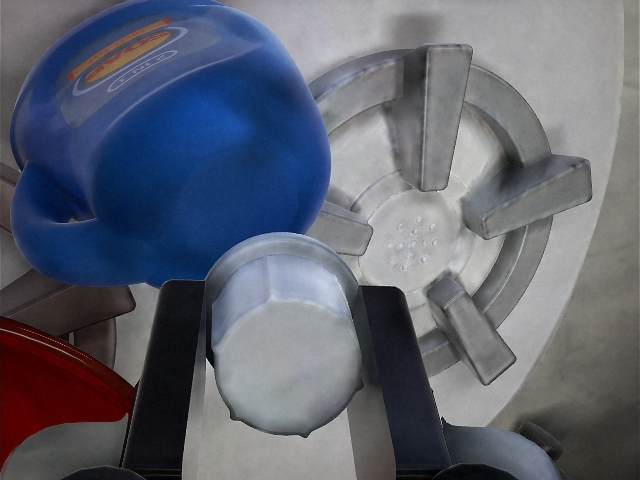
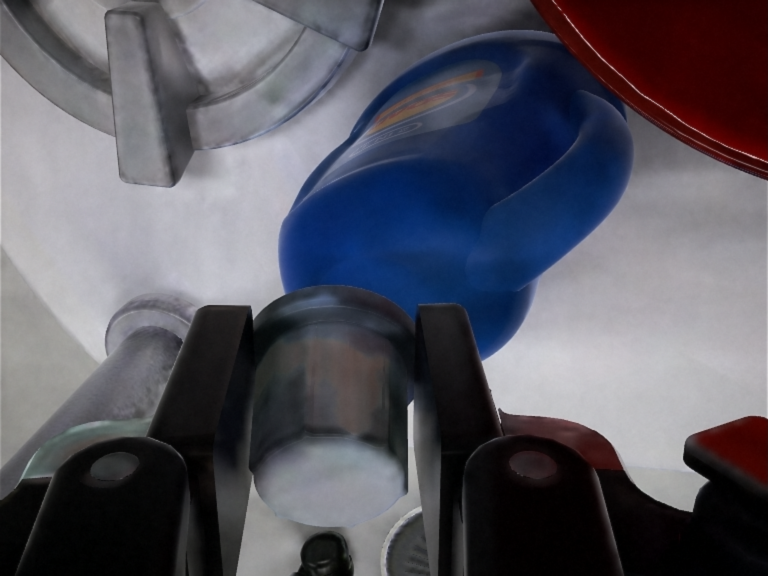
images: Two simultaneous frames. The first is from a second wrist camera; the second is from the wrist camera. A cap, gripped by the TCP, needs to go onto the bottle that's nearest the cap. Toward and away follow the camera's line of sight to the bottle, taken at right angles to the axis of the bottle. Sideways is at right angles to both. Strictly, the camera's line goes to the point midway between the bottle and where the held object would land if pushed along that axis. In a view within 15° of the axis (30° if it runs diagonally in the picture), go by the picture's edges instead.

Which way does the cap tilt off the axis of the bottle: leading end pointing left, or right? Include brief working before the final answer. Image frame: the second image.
Leading end at (334, 351)
20 mm back along its center line: (330, 459)
If it were straight, that would be at (282, 434)
The difference has a component of 53.9 px right
At about 7.84 px/mm, that's 53.9 / 7.84 = 6.9 mm
Its back end leans asin(6.9 / 20) = 20° that way, so its leading end points left
Final answer: Left

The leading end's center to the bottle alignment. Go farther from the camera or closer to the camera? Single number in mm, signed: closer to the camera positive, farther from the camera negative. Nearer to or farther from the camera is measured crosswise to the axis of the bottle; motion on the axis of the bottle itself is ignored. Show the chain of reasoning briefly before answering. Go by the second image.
The second image: leading end at (334, 351), bottle at (379, 315)
The first image: leading end at (280, 311), bottle at (238, 208)
Let g be the gap along the axis, d the offset away from the second image's camera, and s the offset to the right in the second image
s ≈ -3.2 mm
In the second image it looks 7.8 mm out along the axis: 0.57 g + 0.82 d + 0.02 s = 7.8
In the first image it looks 16.7 mm out along the axis: 0.45 g - 0.39 d - 0.8 s = 16.7
Solving: g = 24.8 mm, d = -7.6 mm
Final answer: -7.6

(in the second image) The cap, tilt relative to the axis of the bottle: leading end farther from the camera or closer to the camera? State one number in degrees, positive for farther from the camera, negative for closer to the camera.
-2
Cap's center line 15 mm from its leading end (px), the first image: (285, 344)
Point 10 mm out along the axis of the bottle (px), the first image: (255, 228)
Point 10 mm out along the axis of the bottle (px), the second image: (361, 345)
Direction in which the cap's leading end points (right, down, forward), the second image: [-0.02, -0.64, 0.77]
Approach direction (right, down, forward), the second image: [0.28, -0.47, 0.84]
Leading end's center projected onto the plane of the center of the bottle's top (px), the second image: (381, 274)
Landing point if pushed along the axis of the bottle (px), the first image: (235, 249)

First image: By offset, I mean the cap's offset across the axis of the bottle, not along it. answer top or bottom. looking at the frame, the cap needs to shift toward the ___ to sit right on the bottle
top
